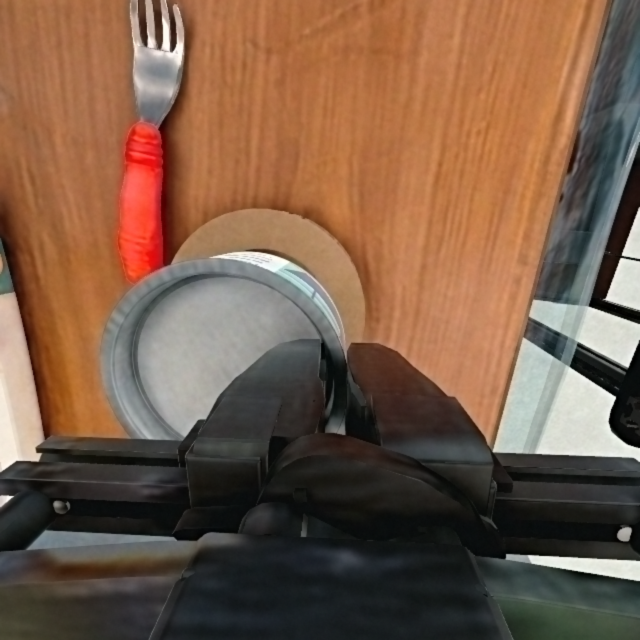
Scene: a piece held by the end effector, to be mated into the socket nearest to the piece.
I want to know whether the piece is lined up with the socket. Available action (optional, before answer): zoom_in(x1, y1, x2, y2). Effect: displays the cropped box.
zoom_in(90, 180, 460, 550)
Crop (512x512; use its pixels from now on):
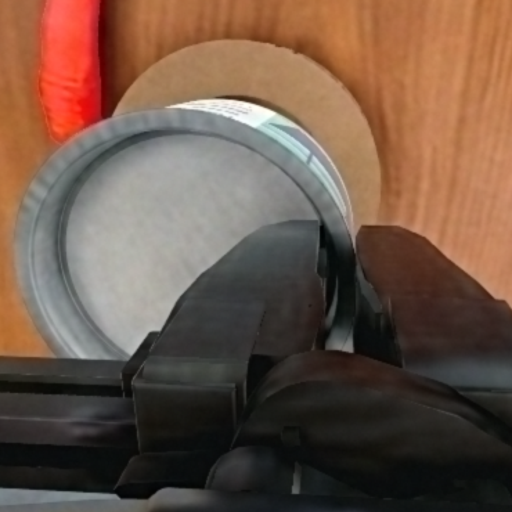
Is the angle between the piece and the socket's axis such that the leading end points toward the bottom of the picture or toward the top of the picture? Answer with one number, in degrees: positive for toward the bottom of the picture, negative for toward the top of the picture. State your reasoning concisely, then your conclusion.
Leading end at (225, 227)
30 mm back along its center line: (185, 281)
If it were straight, that would be at (185, 281)
The difference has a component of 0.3 px toward the top of the picture
At about 4.69 px/mm, that's 0.3 / 4.69 = 0.1 mm
Its tail end leans asin(0.1 / 30) = 0° that way
So: 0
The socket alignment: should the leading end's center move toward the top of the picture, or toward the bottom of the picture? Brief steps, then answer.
Leading end at (225, 227), socket at (238, 188)
Gap along the axis ≈ 56.5 mm
Pushed straight in, it lands at (264, 174)
Its miss has a component of 13.6 px toward the top of the picture
Scale that way ≈ 2.59 px/mm
Offset = 13.6 / 2.59 = 5.3 mm
So: Down
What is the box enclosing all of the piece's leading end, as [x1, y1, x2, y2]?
[100, 99, 352, 339]
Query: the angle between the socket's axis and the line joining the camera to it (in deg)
21
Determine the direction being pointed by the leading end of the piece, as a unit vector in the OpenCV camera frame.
[0.07, -0.28, 0.96]
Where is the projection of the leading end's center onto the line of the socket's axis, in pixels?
(188, 245)
